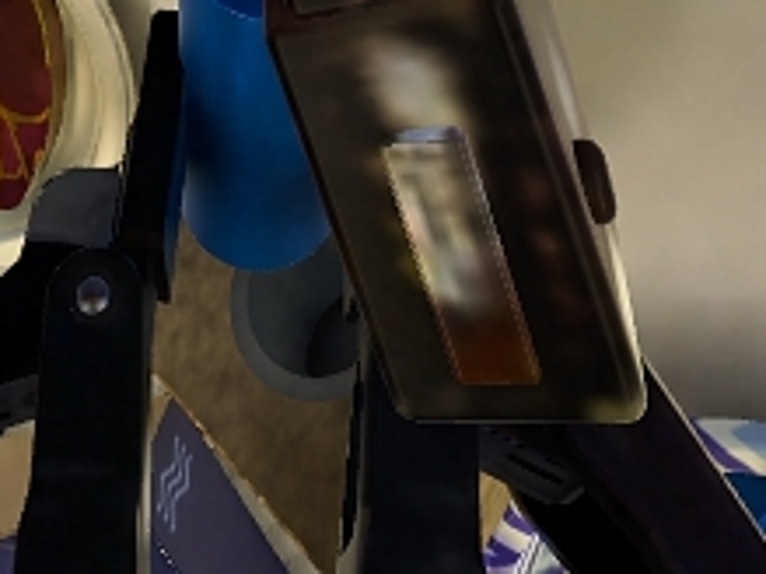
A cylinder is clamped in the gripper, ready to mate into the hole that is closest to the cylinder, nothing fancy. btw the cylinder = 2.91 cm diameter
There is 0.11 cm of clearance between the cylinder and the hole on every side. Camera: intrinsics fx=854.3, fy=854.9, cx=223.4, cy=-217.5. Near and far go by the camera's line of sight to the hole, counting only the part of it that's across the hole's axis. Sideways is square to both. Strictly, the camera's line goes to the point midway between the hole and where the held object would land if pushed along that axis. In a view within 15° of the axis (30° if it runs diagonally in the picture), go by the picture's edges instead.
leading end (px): (257, 193)
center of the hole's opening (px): (318, 288)
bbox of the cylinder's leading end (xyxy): [179, 125, 336, 273]
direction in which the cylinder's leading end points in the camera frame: [-0.02, 0.86, 0.52]
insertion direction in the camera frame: [0.39, 0.76, 0.52]
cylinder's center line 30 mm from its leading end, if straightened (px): (190, 100)
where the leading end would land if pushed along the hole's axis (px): (318, 277)
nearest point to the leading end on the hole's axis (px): (258, 204)
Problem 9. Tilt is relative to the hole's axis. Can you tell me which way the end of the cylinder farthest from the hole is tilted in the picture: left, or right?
Right
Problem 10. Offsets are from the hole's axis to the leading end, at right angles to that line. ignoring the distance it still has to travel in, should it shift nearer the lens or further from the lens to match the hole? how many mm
nearer the lens, 1.7 mm
